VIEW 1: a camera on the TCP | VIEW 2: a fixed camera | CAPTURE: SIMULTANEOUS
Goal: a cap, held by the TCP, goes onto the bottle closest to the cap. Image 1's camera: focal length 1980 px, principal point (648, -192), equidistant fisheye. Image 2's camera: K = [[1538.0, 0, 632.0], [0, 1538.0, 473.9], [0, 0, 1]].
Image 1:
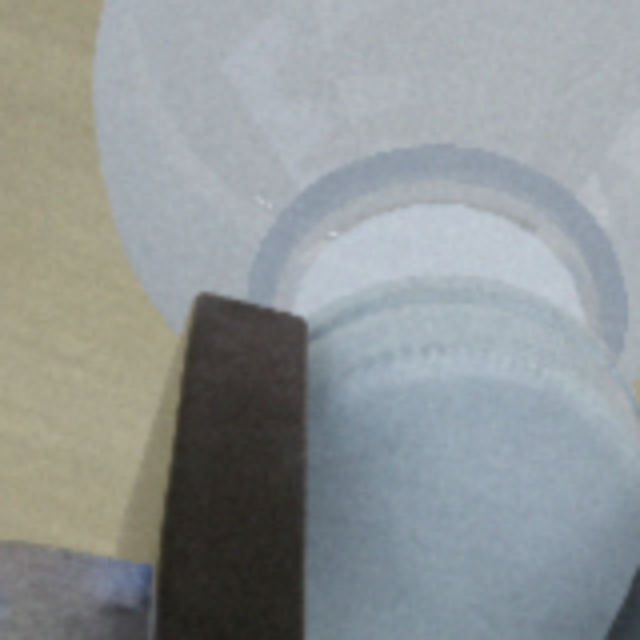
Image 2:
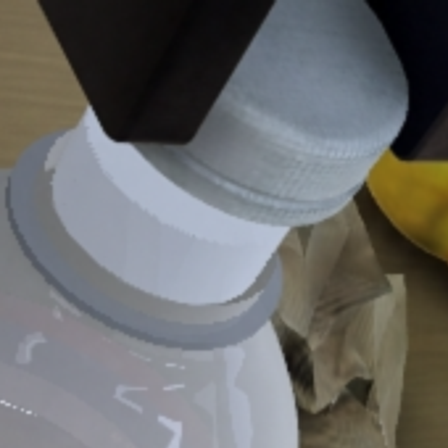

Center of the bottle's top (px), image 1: (440, 400)
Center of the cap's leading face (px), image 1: (439, 458)
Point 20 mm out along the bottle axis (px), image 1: (449, 573)
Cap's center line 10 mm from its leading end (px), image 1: (449, 535)
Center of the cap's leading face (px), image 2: (231, 107)
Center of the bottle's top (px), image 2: (196, 160)
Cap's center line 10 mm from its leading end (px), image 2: (281, 40)
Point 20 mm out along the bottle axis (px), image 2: (286, 10)
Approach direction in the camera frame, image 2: [-0.58, 0.57, 0.58]
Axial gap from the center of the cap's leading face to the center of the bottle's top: 7.5 mm
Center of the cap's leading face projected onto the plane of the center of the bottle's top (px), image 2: (199, 160)
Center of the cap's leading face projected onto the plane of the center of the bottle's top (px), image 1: (436, 398)
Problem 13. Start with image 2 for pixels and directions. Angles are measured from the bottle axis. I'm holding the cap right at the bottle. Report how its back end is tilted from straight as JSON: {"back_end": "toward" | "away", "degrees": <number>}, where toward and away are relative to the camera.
{"back_end": "toward", "degrees": 4}
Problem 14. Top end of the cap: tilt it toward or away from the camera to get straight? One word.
away
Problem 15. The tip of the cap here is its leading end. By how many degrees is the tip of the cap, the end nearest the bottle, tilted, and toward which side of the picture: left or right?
4° to the left
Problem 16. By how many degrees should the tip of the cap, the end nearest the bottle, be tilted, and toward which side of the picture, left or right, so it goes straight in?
4° to the right
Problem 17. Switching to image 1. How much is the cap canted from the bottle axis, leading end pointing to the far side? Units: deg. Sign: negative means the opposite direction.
5
